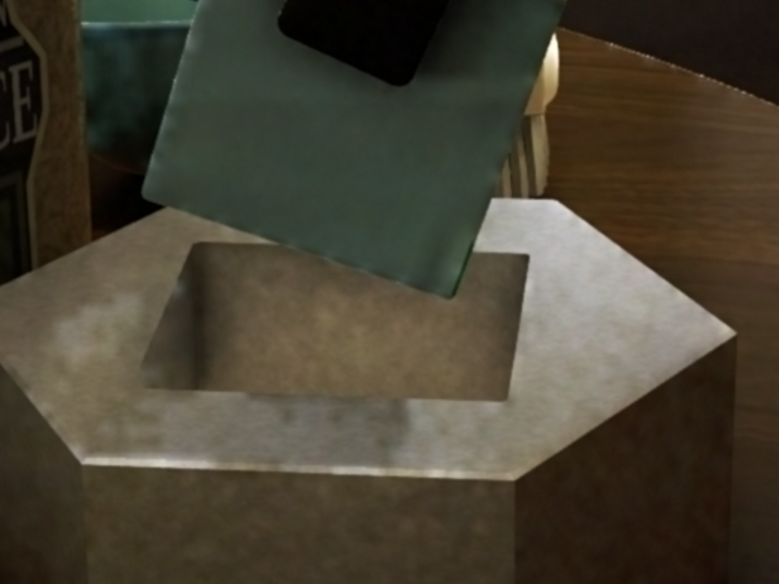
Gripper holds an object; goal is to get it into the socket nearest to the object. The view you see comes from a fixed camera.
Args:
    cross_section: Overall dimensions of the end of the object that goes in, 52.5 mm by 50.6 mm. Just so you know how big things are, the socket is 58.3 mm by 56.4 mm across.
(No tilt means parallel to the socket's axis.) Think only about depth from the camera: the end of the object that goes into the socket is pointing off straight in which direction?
Away from the camera
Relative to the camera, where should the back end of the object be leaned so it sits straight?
Away from the camera
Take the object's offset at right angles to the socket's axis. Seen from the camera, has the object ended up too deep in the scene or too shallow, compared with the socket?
Too deep
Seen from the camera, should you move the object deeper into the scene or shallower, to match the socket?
Shallower
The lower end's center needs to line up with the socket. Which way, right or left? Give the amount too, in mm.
right, 2.9 mm
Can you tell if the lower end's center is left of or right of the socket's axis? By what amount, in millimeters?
left, 2.9 mm
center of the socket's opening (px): [341, 316]
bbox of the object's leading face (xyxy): [137, 61, 485, 307]
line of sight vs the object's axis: 63°
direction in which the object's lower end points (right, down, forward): [-0.29, 0.82, 0.50]
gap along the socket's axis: 17.1 mm
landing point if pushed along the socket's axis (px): [322, 277]
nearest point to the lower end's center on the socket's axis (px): [339, 215]
